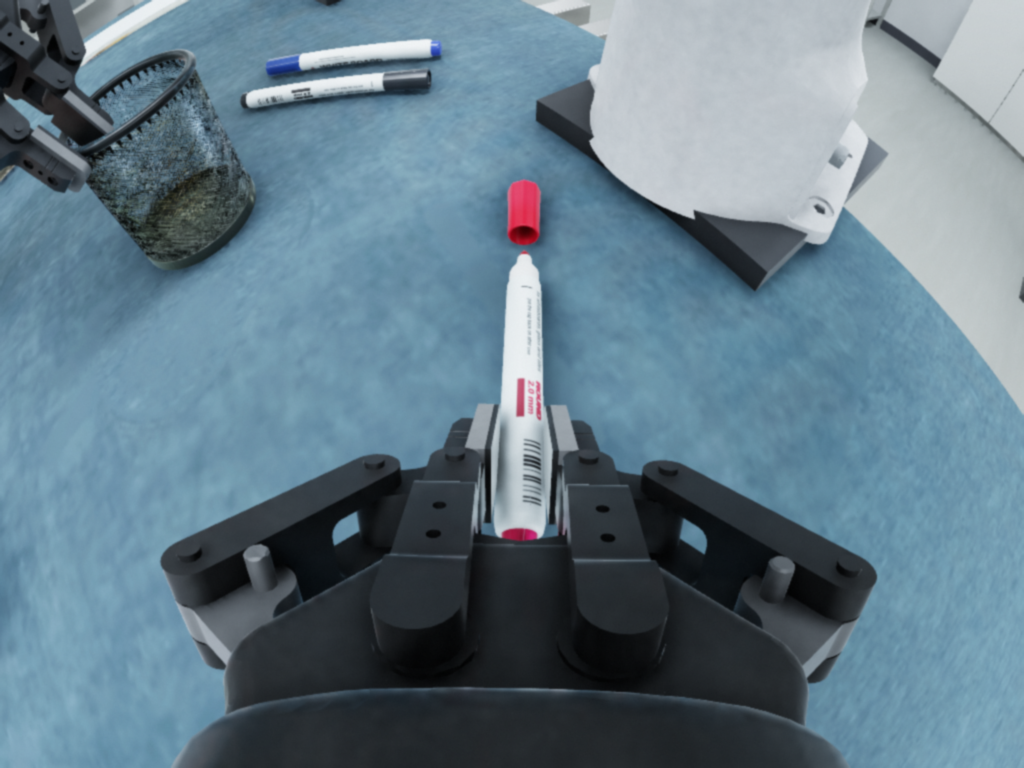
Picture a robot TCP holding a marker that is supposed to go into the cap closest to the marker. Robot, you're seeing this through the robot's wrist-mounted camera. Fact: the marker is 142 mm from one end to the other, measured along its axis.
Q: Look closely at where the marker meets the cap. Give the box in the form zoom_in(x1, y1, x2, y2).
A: zoom_in(470, 180, 610, 320)
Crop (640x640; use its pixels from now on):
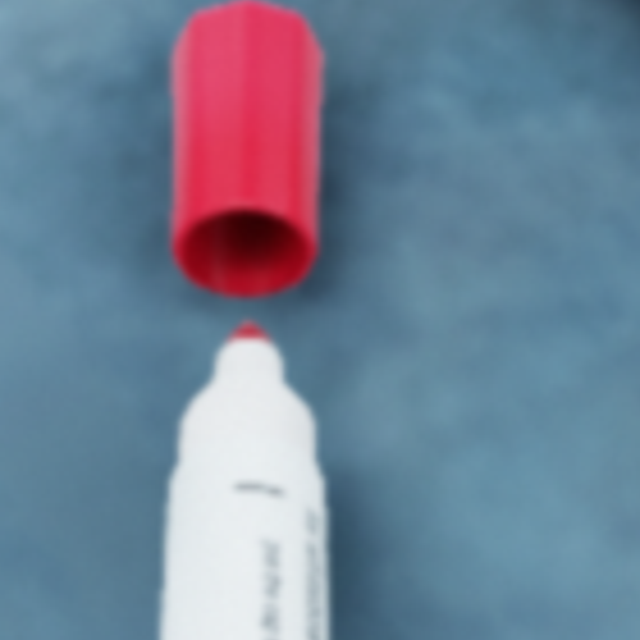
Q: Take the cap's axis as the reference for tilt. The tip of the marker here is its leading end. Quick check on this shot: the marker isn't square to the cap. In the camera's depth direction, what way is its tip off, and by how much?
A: Away from the camera, 14°
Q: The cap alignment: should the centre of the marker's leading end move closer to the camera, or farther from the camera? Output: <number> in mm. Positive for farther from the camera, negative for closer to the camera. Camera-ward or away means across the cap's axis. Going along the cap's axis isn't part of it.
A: 3.0
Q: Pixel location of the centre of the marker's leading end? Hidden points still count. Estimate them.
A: x=249, y=328
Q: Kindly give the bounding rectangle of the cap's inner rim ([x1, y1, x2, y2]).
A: [181, 210, 307, 293]
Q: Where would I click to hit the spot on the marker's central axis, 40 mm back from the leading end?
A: x=245, y=592
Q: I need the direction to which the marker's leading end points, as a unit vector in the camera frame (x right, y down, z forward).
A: [0.03, -0.78, 0.63]
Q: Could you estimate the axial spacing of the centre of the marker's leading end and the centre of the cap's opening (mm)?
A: 13.0 mm
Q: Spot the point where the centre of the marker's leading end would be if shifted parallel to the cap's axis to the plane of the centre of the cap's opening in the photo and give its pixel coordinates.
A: x=250, y=234
